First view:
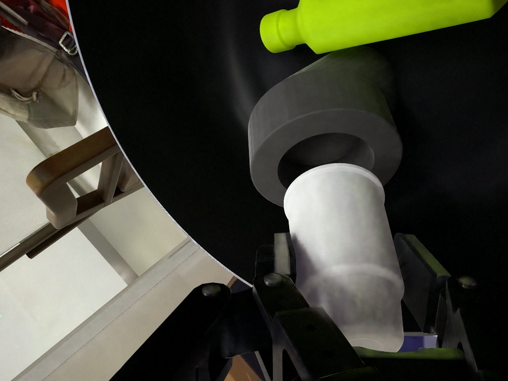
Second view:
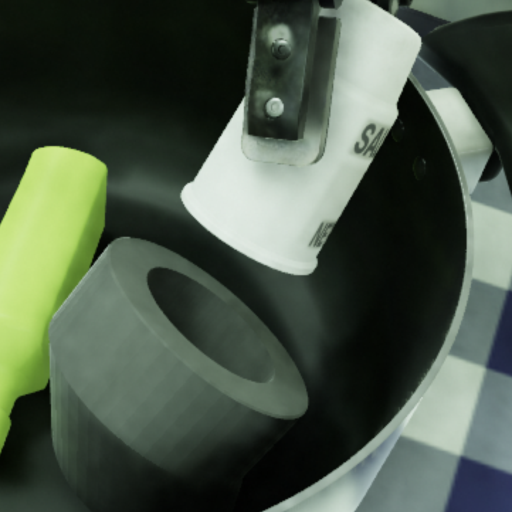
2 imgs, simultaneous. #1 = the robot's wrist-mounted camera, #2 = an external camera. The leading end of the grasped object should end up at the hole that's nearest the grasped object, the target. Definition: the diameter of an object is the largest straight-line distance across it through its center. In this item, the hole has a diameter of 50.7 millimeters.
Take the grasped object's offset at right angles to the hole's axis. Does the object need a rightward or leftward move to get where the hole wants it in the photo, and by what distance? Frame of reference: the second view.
Rightward, 10.1 mm
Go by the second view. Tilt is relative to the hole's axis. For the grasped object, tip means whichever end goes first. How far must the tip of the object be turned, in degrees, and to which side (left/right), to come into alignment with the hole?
9 degrees, left
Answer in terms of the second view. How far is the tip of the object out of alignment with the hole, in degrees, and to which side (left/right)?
9 degrees, right
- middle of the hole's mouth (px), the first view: (325, 168)
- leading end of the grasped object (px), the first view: (333, 201)
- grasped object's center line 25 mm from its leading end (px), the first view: (340, 243)
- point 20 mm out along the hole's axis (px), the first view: (332, 198)
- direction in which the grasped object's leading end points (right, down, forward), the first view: [0.02, -0.68, 0.74]
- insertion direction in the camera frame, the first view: [-0.05, -0.78, 0.62]
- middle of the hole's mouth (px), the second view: (212, 323)
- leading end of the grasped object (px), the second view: (247, 231)
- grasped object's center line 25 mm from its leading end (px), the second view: (291, 157)
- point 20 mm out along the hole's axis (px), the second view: (253, 276)
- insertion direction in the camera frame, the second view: [-0.62, 0.68, 0.40]
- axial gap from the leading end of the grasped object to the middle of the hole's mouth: 29.1 mm
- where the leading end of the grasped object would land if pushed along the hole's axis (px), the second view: (187, 302)
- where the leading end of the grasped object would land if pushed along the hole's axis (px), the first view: (323, 155)
